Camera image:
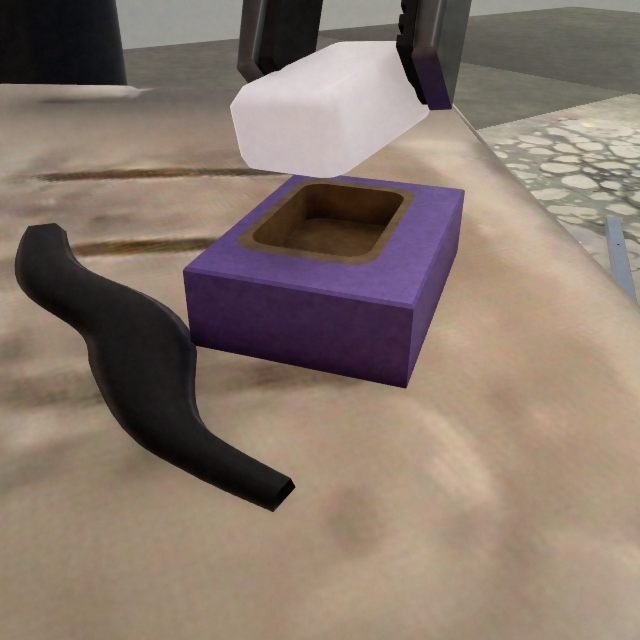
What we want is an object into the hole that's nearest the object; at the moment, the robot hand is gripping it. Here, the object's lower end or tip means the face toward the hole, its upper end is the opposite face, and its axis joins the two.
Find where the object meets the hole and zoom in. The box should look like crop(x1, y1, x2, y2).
crop(100, 30, 420, 350)
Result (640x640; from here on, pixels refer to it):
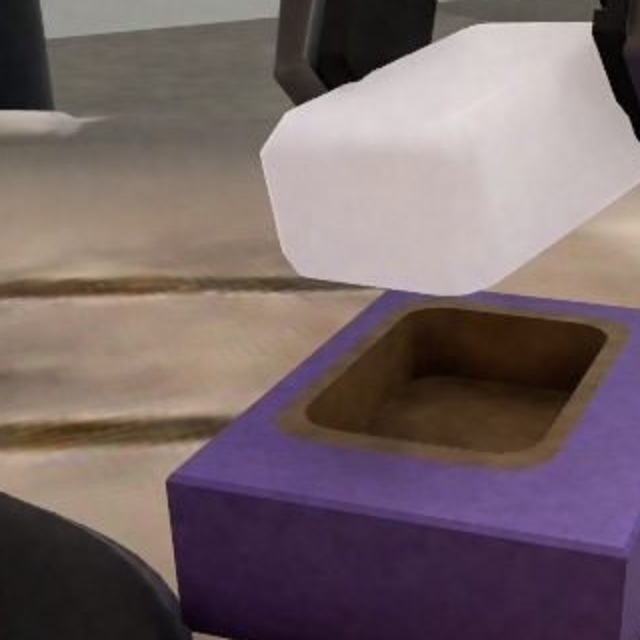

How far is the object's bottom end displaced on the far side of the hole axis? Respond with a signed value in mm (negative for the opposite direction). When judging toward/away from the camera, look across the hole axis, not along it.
-5.0

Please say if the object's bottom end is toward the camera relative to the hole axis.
yes

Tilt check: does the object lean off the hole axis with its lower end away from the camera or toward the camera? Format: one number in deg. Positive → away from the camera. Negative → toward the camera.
3.6

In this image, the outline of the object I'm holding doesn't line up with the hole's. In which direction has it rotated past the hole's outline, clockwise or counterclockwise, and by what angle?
Clockwise, 17.3°.

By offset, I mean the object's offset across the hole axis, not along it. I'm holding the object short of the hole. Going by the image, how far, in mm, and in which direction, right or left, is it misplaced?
1.6 mm, right

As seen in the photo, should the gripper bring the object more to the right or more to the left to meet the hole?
It should bring it more to the left.

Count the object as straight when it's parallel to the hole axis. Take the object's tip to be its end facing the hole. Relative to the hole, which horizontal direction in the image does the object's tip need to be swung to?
Left

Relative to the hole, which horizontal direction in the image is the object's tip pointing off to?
Right

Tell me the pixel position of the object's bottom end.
[482, 224]

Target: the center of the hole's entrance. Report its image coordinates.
[466, 371]

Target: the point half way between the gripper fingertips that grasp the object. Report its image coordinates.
[495, 95]

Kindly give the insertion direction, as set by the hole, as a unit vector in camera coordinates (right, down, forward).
[0.00, 0.86, 0.52]

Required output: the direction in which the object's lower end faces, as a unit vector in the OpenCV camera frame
[0.15, 0.82, 0.56]

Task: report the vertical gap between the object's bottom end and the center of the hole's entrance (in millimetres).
18.6 mm

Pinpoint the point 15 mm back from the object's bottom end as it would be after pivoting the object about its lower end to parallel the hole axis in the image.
[486, 74]

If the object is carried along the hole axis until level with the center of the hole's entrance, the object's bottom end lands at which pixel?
[479, 387]

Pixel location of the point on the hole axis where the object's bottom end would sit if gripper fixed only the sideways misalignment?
[468, 211]
